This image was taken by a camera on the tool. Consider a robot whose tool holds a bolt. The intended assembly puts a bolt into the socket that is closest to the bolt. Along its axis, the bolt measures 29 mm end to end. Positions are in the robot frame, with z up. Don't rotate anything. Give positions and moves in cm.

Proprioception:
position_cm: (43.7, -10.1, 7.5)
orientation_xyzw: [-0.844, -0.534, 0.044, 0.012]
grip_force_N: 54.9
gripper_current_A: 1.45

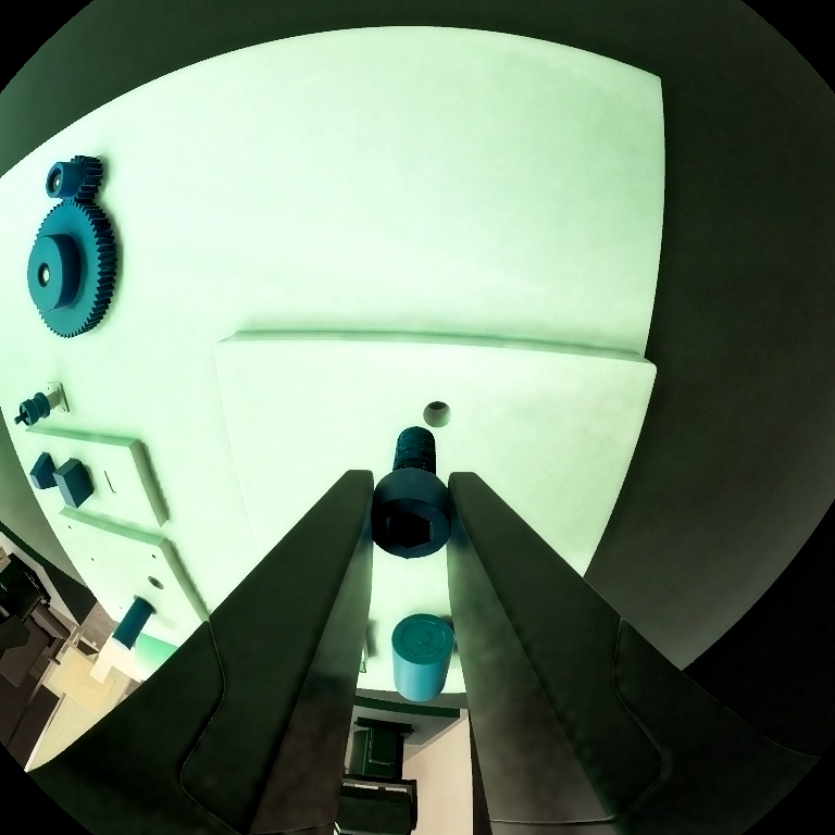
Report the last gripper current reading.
1.45 A
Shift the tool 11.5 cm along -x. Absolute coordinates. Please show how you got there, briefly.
Now at (43.7, -10.1, 7.5)
Move by (-11.5, 0.0, 0.0)
x: 43.7 - 11.5 = 32.2
y: -10.1 + 0.0 = -10.1
z: 7.5 + 0.0 = 7.5
Final answer: (32.2, -10.1, 7.5)
